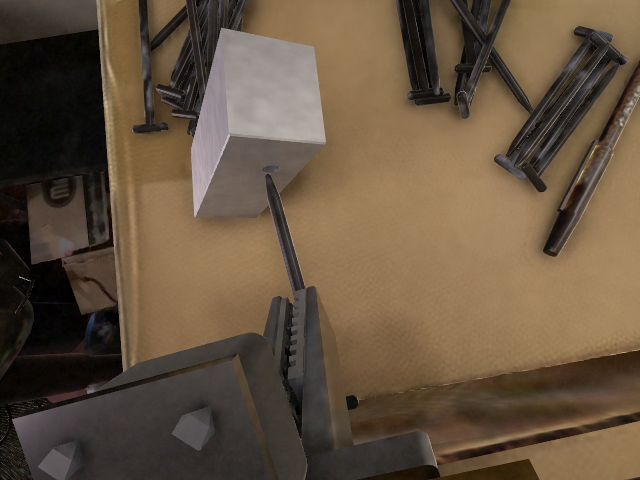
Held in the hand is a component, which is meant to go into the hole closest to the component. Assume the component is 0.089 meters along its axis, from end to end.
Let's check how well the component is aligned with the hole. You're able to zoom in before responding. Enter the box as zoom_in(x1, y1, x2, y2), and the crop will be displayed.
zoom_in(210, 140, 320, 250)
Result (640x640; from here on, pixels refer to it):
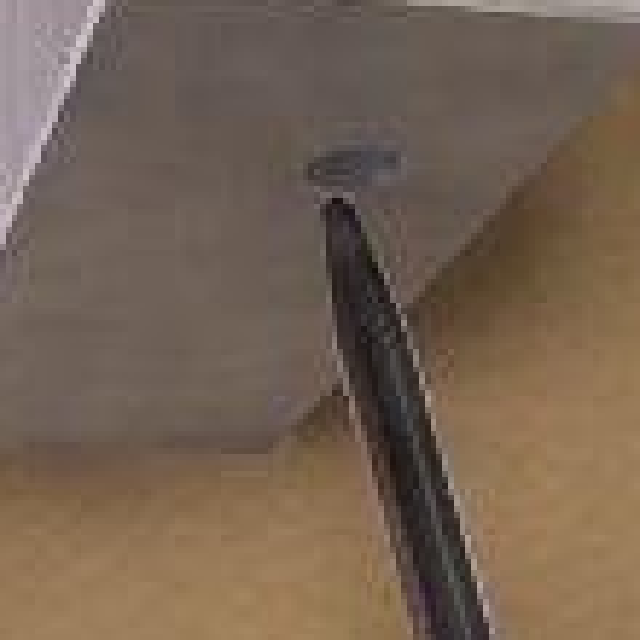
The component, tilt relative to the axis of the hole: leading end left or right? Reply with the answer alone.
Left
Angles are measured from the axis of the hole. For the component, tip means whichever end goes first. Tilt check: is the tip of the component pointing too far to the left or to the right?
left
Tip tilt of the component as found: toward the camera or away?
As found, the tip is tilted 5° toward the camera.
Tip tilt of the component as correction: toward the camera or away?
As correction, the tip should be tilted 5° away from the camera.
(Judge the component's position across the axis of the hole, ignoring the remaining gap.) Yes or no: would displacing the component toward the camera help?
Yes
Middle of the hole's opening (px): (357, 169)
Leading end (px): (333, 199)
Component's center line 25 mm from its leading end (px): (435, 572)
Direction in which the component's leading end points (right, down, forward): [-0.27, -0.96, 0.10]
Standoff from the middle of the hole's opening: 1.3 mm
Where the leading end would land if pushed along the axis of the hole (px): (331, 181)
